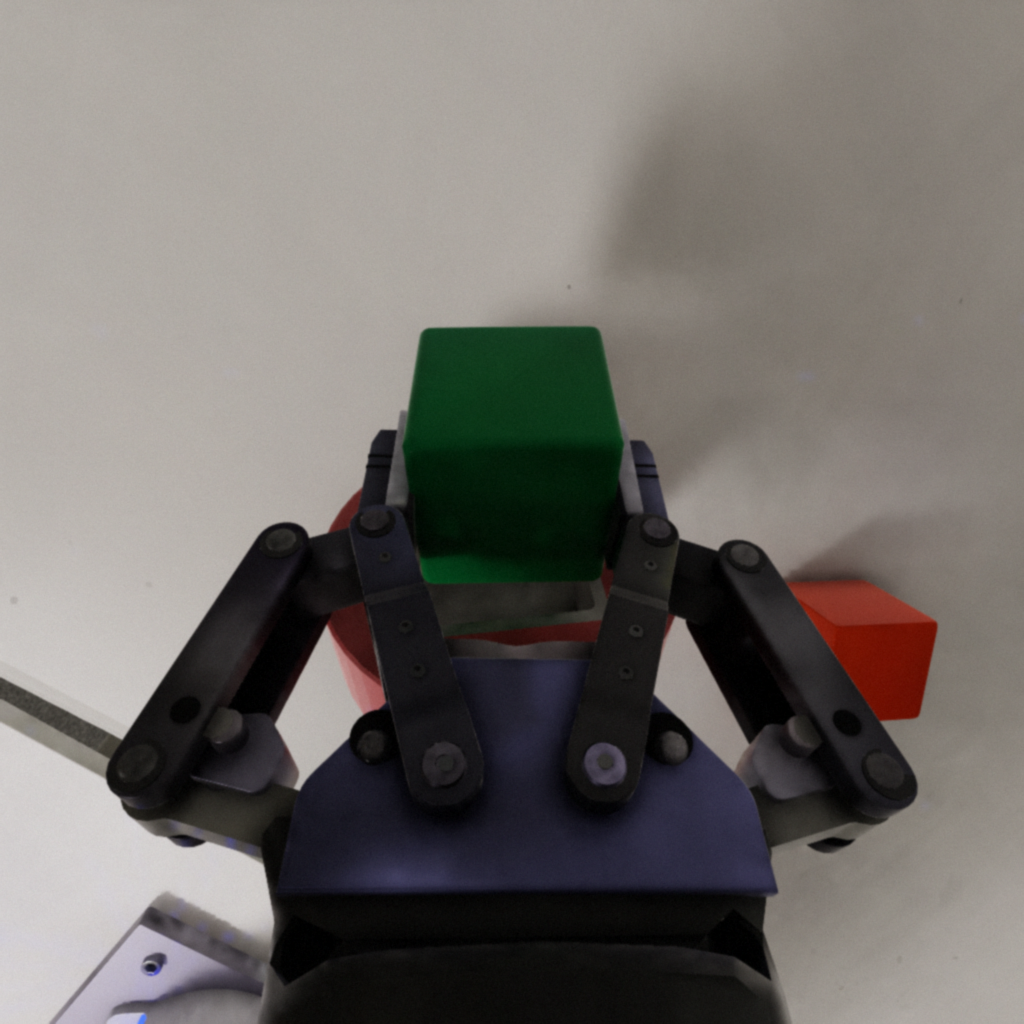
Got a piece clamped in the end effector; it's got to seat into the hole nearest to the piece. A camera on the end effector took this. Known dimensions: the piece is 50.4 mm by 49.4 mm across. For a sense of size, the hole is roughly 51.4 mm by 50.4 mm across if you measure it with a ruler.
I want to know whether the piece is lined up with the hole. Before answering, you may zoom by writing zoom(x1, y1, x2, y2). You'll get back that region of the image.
zoom(360, 350, 740, 730)
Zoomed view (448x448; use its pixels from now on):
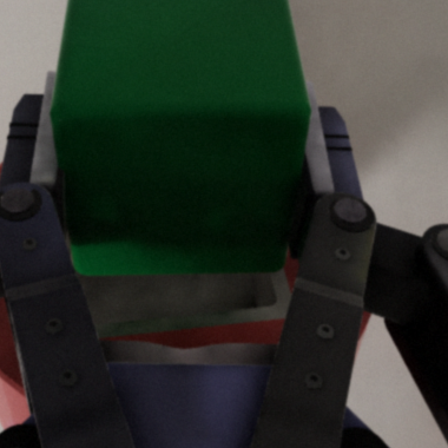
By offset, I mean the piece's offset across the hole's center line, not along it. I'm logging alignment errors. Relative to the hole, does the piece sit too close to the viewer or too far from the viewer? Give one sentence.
It sits too far from the viewer.
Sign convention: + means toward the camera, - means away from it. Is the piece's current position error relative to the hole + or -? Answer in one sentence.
The error is -.
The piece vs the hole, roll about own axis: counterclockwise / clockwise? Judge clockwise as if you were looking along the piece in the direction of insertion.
Clockwise
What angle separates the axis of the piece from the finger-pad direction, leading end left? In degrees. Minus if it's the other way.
-3
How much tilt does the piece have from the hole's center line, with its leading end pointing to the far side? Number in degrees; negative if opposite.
1
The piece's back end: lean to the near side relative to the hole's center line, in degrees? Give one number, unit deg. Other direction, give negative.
1
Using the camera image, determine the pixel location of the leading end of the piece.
x=178, y=199
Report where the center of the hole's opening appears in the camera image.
x=165, y=236
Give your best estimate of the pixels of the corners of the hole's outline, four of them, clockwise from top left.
x=67, y=177, x=239, y=163, x=279, y=305, x=74, y=326
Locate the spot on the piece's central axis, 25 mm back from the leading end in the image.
x=178, y=125
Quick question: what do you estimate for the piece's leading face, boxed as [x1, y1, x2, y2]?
[74, 132, 285, 279]
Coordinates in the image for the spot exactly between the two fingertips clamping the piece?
x=178, y=98
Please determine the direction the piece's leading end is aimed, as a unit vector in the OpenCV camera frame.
[0.00, 0.69, 0.72]
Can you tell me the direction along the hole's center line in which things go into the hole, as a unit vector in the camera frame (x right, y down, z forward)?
[-0.02, 0.70, 0.71]
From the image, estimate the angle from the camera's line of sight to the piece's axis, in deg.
43
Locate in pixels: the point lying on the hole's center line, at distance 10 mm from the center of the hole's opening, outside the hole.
x=165, y=211
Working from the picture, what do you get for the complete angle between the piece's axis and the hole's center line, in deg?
1
